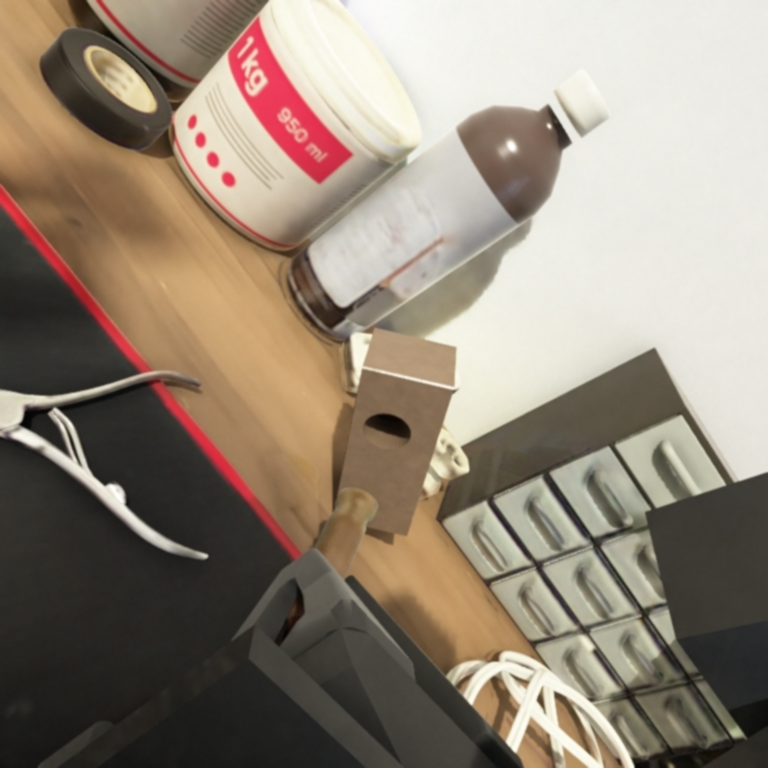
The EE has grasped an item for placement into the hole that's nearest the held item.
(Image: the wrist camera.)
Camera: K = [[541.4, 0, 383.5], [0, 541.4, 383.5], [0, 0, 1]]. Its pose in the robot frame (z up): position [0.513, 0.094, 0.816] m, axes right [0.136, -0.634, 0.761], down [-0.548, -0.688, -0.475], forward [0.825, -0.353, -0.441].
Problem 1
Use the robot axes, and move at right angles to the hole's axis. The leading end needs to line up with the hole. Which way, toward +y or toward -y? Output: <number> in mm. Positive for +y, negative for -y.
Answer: 0.2

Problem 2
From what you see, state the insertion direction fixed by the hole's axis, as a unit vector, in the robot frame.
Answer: [1.00, 0.00, 0.00]

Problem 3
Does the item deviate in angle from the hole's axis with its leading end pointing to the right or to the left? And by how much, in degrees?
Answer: 8° right

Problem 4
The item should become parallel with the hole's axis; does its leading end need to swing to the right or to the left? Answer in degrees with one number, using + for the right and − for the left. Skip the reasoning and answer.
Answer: -8

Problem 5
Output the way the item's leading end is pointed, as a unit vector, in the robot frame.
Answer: [0.99, -0.05, 0.14]

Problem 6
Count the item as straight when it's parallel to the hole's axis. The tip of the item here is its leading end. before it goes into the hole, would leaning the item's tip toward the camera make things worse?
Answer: yes

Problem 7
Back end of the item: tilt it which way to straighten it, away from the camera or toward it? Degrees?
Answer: Toward the camera, 4°

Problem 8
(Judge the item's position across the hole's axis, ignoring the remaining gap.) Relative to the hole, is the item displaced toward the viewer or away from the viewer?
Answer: Away from the viewer

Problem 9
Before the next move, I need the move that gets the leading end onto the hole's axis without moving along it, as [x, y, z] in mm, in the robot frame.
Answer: [0.0, 0.2, 7.6]

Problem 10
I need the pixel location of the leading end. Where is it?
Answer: x=359, y=499

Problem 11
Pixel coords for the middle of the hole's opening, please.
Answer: x=386, y=431

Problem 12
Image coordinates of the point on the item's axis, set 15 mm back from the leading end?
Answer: x=345, y=530

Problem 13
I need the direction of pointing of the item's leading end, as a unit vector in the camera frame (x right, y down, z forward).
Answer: [0.28, -0.57, 0.77]

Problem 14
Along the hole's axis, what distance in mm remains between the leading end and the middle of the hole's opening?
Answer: 34.9 mm

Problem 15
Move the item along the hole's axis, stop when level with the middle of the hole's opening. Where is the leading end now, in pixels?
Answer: x=373, y=439

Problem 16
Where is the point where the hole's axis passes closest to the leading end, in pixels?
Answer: x=374, y=490

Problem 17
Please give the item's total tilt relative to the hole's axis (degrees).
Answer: 9
